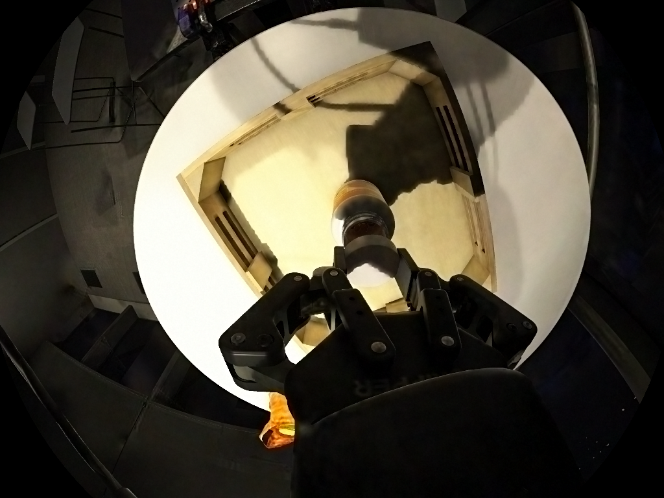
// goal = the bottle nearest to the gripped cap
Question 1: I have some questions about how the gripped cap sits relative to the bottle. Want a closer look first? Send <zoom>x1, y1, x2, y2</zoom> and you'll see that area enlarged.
<zoom>310, 200, 420, 310</zoom>
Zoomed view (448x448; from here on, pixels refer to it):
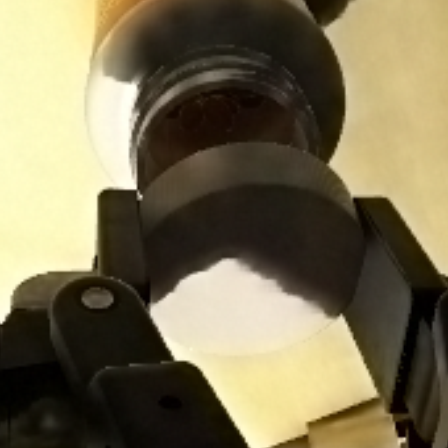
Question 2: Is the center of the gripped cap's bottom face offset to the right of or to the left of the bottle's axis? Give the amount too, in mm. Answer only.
0 mm
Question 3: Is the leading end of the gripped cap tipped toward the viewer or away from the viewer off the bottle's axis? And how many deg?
11 degrees toward
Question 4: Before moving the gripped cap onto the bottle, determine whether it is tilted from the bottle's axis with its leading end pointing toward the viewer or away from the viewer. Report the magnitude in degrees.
11 degrees toward
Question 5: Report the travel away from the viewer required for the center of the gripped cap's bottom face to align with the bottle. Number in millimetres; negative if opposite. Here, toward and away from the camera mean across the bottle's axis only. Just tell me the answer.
-5
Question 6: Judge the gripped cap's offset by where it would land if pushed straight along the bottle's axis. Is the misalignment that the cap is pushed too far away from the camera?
Yes
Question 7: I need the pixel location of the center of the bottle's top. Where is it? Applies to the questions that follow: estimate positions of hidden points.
(227, 165)
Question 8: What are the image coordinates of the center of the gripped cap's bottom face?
(242, 234)
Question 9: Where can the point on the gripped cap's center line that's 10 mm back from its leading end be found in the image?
(249, 273)
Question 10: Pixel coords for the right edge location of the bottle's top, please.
(318, 147)
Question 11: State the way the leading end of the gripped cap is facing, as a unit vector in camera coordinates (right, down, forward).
[0.00, -0.63, 0.78]
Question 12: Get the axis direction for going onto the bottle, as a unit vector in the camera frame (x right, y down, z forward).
[0.04, -0.47, 0.88]
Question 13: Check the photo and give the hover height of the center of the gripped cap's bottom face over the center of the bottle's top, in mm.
17
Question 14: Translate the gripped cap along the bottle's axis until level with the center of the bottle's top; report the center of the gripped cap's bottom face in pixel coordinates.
(233, 189)
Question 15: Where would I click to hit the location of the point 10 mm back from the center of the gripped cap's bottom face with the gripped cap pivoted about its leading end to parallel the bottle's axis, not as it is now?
(248, 264)
